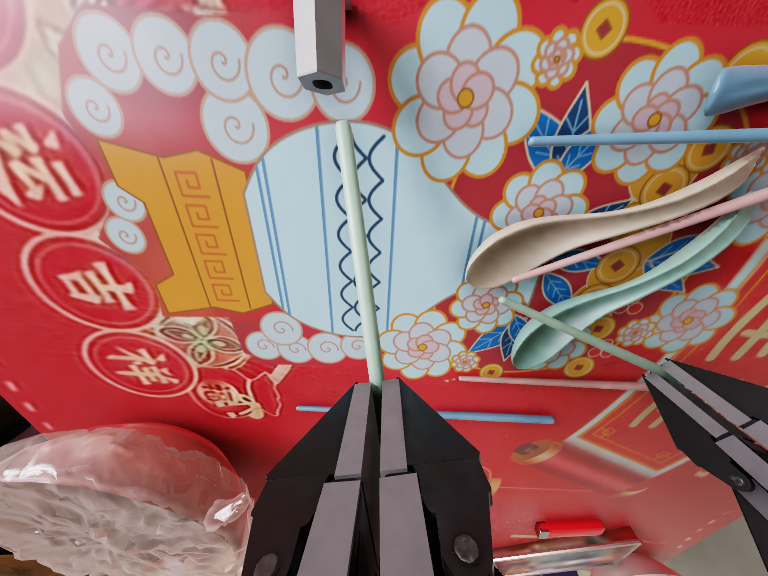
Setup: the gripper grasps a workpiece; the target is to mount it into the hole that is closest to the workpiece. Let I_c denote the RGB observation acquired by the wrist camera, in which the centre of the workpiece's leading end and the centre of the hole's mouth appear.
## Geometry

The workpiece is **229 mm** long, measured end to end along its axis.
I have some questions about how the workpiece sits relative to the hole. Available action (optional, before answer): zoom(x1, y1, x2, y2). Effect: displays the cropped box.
zoom(280, 40, 440, 200)
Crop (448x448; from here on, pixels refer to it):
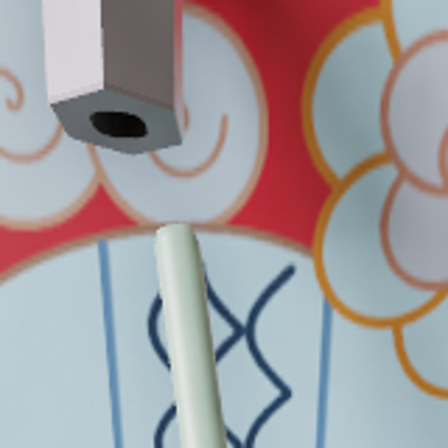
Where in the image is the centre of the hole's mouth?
[119, 125]
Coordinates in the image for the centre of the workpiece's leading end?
[175, 231]
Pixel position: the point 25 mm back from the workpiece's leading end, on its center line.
[200, 412]
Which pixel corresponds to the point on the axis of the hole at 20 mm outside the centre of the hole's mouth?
[124, 298]
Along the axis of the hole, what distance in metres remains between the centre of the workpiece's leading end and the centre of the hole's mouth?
0.0115 m
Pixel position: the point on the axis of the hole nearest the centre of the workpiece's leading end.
[122, 227]
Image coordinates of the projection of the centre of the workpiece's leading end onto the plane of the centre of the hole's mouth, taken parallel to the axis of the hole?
[174, 130]
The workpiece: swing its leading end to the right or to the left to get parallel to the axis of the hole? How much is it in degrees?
right, 6 deg
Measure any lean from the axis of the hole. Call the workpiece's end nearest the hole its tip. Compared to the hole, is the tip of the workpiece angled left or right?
Left.
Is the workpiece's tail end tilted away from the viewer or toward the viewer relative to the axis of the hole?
toward
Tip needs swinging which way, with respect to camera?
Toward the camera.
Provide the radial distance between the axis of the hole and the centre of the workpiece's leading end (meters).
0.0072 m
